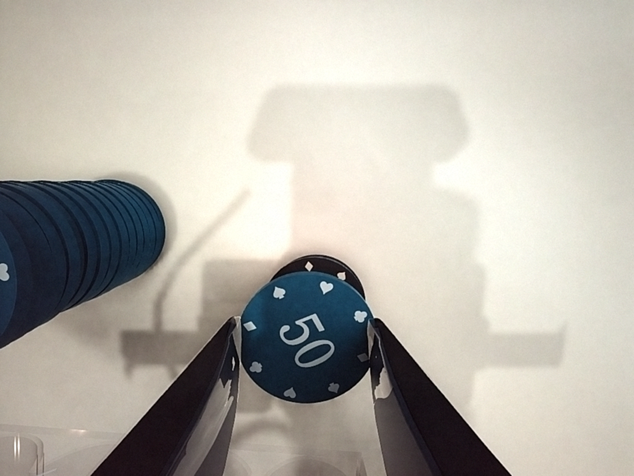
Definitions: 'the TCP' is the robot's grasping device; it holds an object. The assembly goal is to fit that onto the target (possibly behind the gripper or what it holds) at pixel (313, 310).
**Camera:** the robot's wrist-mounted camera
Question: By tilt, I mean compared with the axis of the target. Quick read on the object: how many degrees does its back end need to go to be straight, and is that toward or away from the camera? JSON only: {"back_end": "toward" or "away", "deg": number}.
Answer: {"back_end": "toward", "deg": 5.9}
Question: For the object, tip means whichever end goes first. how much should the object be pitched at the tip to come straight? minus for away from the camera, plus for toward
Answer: -5.9°
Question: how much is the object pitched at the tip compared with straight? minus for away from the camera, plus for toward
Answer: +5.9°
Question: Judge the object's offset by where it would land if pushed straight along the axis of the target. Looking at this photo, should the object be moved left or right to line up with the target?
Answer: It should be moved right.
